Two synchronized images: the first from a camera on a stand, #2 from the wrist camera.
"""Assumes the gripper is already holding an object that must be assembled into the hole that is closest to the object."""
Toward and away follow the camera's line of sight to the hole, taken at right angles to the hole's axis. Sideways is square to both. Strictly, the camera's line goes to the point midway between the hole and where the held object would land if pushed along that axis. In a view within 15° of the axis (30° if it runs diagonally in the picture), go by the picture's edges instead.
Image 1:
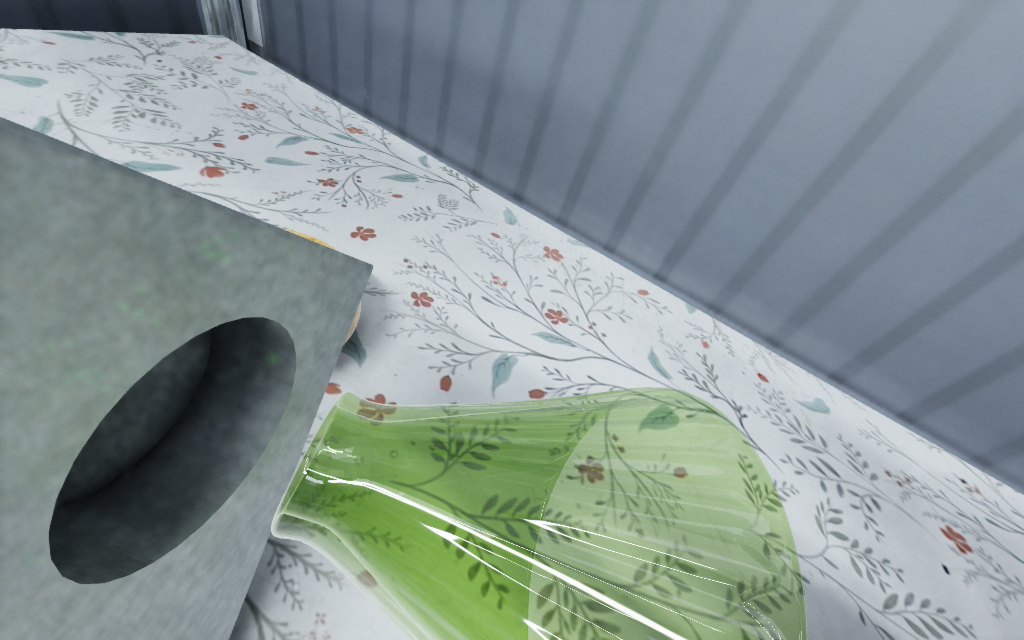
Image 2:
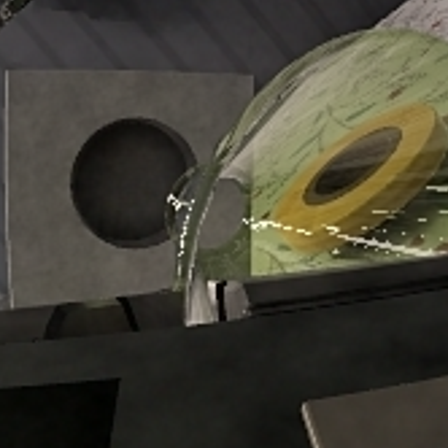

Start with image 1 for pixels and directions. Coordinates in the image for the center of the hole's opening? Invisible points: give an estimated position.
[210, 436]
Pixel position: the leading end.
[309, 455]
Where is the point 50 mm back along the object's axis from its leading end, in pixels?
[514, 527]
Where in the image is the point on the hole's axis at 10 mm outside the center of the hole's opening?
[268, 459]
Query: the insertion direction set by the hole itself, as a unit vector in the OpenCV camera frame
[-0.93, -0.36, 0.01]
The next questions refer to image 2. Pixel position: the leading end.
[210, 211]
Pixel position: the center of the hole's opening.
[136, 183]
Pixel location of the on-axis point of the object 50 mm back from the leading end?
[309, 246]
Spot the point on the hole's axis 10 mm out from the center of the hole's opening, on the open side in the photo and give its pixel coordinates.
[140, 185]
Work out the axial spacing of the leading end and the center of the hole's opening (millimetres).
7.8 mm
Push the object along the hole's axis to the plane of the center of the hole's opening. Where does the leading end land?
[204, 208]
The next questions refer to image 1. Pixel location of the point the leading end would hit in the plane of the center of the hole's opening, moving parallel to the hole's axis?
[275, 442]
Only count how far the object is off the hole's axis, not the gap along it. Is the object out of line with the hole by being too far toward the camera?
No
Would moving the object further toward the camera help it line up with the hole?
Yes
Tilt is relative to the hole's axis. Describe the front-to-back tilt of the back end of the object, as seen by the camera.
Leaning away from the camera
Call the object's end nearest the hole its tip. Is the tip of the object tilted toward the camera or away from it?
toward
